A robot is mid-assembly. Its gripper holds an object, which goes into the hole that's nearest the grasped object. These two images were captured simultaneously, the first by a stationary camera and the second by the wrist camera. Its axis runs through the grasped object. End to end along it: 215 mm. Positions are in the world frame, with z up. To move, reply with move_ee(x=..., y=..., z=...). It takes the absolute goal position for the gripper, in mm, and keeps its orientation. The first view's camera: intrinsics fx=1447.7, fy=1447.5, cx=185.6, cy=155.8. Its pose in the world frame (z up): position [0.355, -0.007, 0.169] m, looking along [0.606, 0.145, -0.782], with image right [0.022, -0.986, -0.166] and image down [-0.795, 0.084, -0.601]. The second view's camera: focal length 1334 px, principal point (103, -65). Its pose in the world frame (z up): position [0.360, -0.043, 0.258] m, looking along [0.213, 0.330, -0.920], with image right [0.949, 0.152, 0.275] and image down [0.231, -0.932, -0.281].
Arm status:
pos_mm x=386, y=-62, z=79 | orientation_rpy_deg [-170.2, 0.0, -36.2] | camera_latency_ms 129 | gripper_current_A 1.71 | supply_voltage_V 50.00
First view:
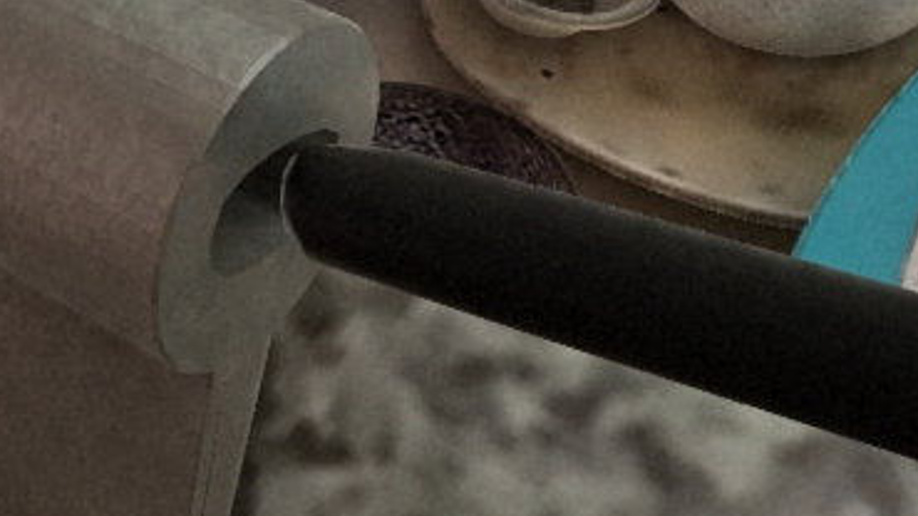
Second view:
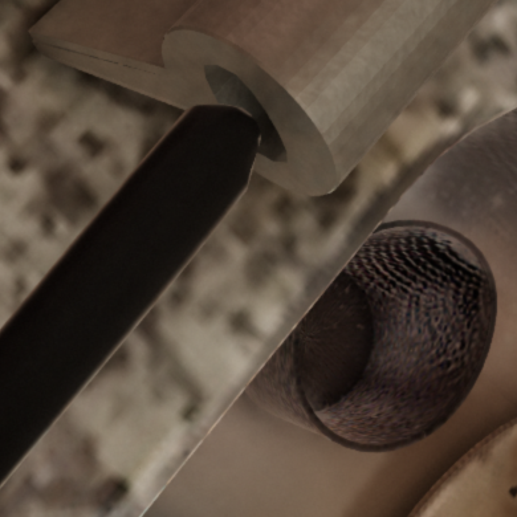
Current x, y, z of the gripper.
x=386, y=-62, z=79

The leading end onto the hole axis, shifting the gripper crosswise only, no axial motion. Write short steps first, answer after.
Now at x=386, y=-62, z=79
Move by x=1, y=-1, z=-7
x: 386 + 1 = 387
y: -62 - 1 = -63
z: 79 - 7 = 72
Final answer: move_ee(x=387, y=-63, z=72)

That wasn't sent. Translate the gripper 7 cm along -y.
move_ee(x=386, y=-132, z=79)
